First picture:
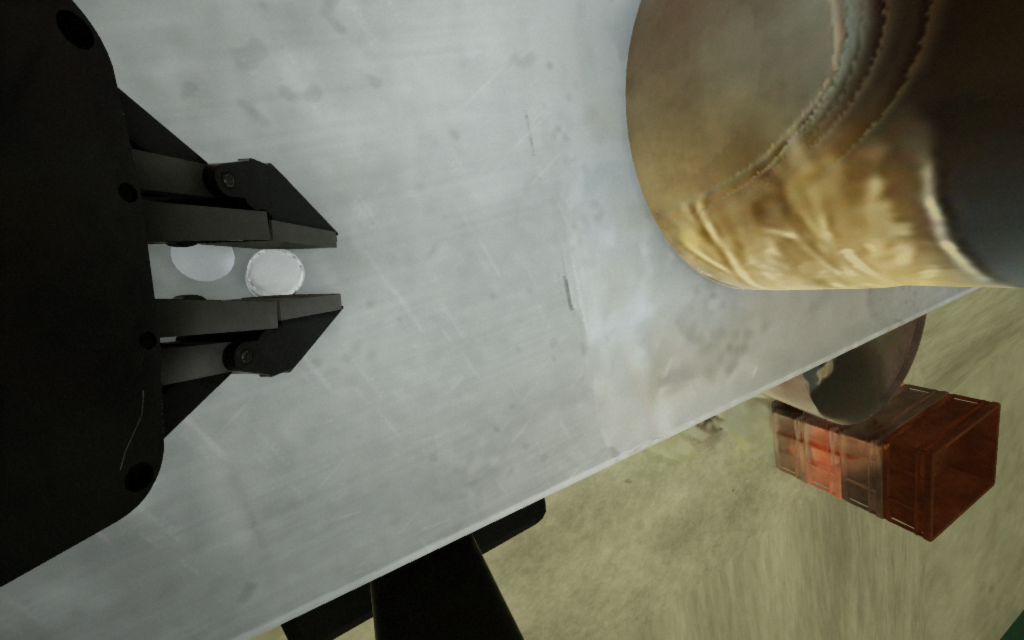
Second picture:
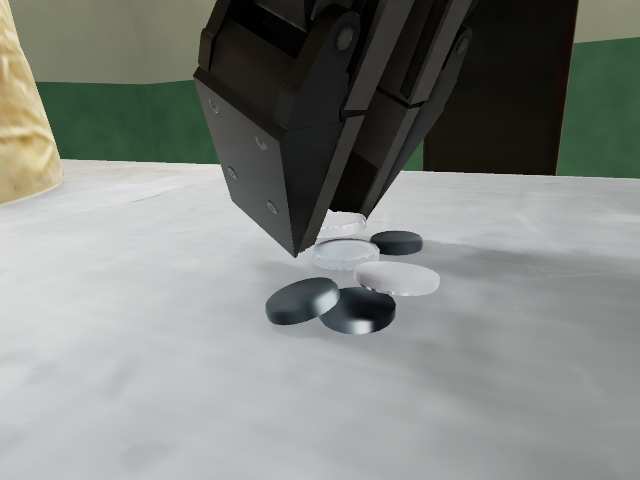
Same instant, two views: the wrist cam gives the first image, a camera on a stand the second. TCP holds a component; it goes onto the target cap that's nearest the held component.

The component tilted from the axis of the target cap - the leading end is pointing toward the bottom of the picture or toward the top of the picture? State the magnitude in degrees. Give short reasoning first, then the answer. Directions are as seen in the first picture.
Leading end at x=277, y=272
10 mm back along its center line: x=275, y=273
If it were straight, that would be at x=273, y=273
The difference has a component of 0.2 px toward the bottom of the picture
At about 2.74 px/mm, that's 0.2 / 2.74 = 0.1 mm
Its back end leans asin(0.1 / 10) = 1° that way, so its leading end points toward the top of the picture
Answer: Up, 1 degree
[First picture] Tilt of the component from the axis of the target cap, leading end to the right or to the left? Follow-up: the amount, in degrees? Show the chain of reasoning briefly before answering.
Leading end at x=277, y=272
10 mm back along its center line: x=275, y=273
If it were straight, that would be at x=273, y=273
The difference has a component of 1.9 px to the right
At about 3.12 px/mm, that's 1.9 / 3.12 = 0.6 mm
Its back end leans asin(0.6 / 10) = 3° that way, so its leading end points to the left
Answer: Left, 3 degrees
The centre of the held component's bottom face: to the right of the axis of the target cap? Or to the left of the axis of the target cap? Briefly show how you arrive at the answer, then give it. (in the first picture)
Leading end at x=277, y=272, target cap at x=273, y=278
Gap along the axis ≈ 6.1 mm
Pushed straight on, it lands at x=279, y=272
Its miss has a component of 6.7 px to the right
Scale that way ≈ 2.84 px/mm
Offset = 6.7 / 2.84 = 2.4 mm
Answer: Right
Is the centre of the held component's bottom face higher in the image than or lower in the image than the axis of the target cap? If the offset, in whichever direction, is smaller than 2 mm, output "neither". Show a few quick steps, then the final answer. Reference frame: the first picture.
Leading end at x=277, y=272, target cap at x=273, y=278
Gap along the axis ≈ 6.1 mm
Pushed straight on, it lands at x=279, y=272
Its miss has a component of 6.7 px toward the top of the picture
Scale that way ≈ 2.5 px/mm
Offset = 6.7 / 2.5 = 2.7 mm
Answer: Higher
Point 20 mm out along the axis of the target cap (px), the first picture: x=264, y=281
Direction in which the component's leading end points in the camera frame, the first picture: [-0.45, -0.14, 0.88]
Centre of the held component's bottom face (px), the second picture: x=331, y=228
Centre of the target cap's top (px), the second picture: x=344, y=248
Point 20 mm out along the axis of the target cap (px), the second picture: x=342, y=176
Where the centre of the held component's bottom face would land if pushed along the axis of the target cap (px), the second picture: x=332, y=249
